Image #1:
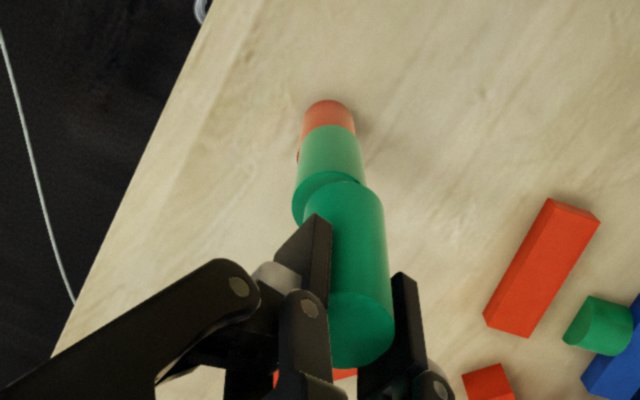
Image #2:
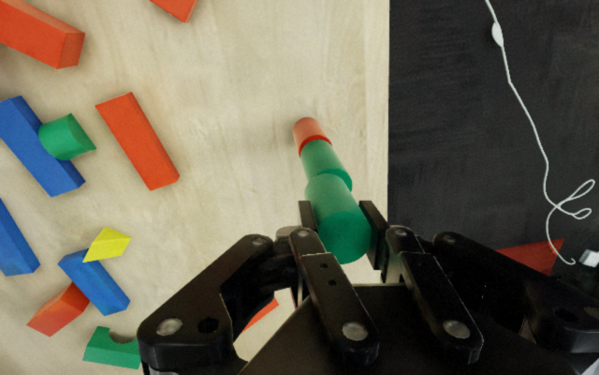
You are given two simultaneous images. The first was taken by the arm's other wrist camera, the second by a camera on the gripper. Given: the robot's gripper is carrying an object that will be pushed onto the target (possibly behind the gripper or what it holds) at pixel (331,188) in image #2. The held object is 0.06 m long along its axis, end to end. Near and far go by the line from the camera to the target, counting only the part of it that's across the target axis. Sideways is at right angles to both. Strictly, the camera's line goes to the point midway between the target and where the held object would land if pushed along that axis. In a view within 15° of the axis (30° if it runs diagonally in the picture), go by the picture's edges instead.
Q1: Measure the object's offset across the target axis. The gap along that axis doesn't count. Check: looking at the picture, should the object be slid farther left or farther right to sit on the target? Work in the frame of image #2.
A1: Farther right

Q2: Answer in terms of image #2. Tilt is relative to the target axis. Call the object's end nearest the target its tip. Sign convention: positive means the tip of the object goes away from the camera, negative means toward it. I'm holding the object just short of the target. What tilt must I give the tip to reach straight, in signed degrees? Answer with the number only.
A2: -7

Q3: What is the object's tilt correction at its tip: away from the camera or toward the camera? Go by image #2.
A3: The tip needs 7° toward the camera.

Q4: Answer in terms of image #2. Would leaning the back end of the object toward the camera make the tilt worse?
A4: Yes
